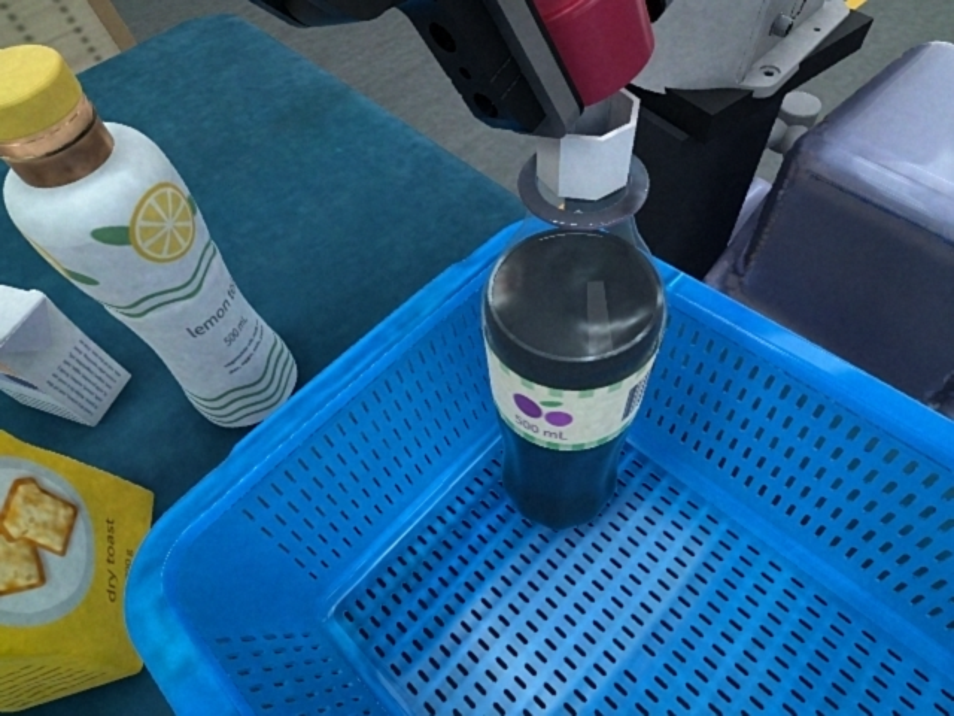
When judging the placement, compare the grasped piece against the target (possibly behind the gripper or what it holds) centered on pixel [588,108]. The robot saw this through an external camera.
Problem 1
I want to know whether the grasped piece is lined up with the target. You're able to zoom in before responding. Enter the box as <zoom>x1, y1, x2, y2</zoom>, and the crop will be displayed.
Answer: <zoom>500, 0, 730, 230</zoom>
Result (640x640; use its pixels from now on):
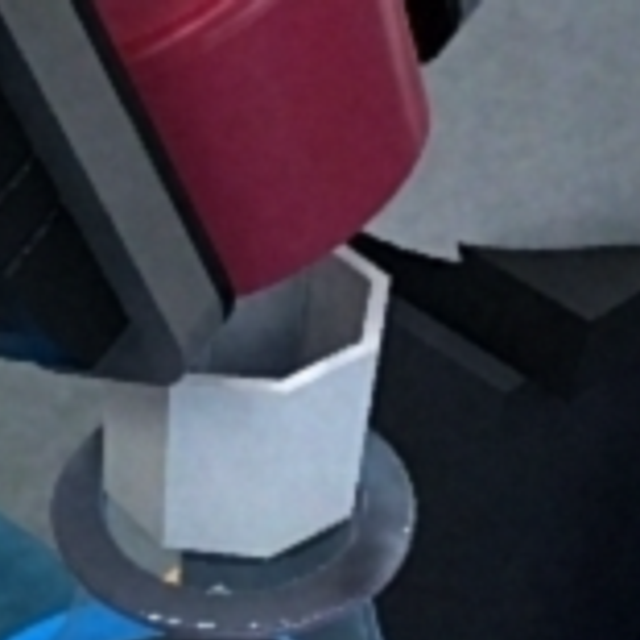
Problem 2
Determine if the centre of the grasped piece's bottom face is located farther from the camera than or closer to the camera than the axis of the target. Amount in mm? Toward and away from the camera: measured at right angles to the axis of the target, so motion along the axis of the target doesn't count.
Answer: 6.0 mm farther
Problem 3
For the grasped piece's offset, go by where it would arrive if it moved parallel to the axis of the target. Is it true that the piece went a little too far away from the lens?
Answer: Yes
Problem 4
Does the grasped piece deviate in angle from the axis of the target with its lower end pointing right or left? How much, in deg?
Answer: 22 degrees right
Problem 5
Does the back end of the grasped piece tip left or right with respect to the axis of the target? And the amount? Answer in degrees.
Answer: 22 degrees left
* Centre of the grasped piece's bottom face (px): (249, 182)
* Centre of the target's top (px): (247, 301)
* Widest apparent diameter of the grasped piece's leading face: 383 px
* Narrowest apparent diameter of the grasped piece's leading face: 192 px
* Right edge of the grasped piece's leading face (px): (430, 116)
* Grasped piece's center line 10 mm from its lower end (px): (208, 70)
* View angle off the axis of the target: 55 degrees
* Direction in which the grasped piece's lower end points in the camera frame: [0.46, 0.50, 0.73]
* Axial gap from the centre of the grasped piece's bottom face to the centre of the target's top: 6.9 mm
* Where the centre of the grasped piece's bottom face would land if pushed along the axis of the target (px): (243, 258)
